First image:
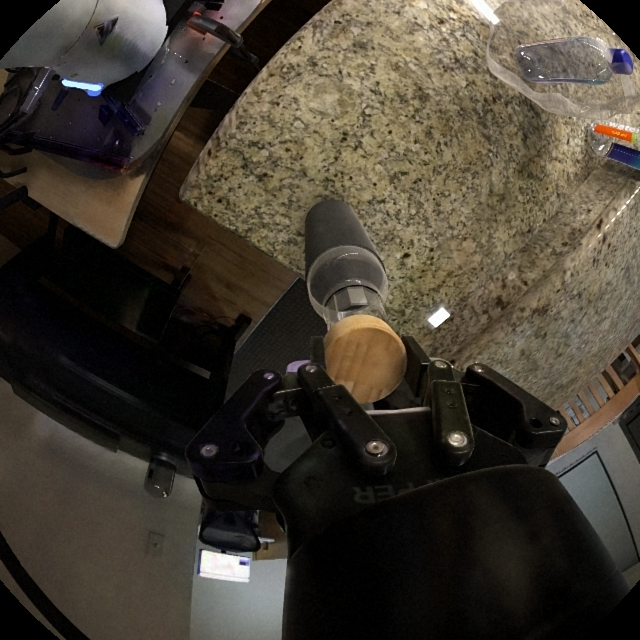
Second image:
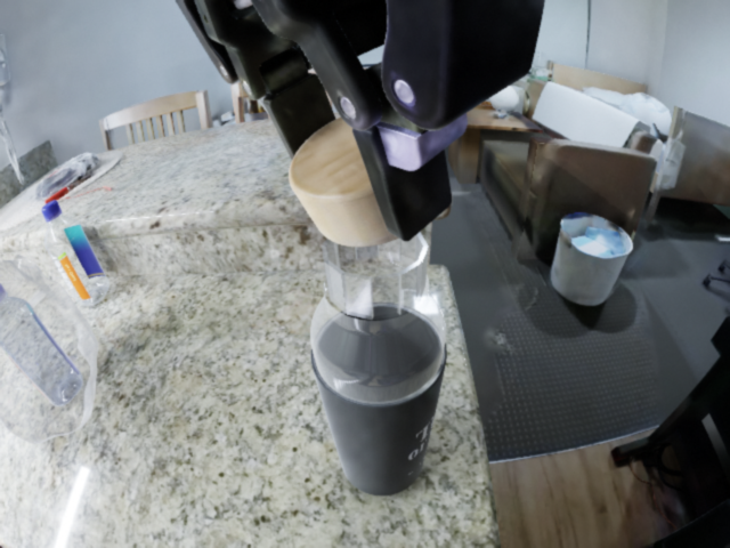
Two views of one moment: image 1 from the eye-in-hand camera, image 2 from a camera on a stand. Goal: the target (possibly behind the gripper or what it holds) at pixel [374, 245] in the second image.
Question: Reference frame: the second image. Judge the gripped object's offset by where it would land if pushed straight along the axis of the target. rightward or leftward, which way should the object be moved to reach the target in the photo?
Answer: leftward
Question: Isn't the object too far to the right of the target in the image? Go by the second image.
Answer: Yes
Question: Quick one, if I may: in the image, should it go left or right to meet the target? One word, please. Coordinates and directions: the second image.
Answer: left
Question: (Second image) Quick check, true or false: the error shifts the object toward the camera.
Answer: True
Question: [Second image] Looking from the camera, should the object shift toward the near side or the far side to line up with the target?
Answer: Far side
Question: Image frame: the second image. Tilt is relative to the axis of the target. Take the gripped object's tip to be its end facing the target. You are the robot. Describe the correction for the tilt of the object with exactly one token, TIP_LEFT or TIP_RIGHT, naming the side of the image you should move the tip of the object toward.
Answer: TIP_LEFT
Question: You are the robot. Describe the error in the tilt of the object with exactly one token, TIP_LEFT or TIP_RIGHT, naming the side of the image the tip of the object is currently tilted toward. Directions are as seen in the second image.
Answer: TIP_RIGHT
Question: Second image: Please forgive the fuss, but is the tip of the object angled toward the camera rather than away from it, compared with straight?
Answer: No
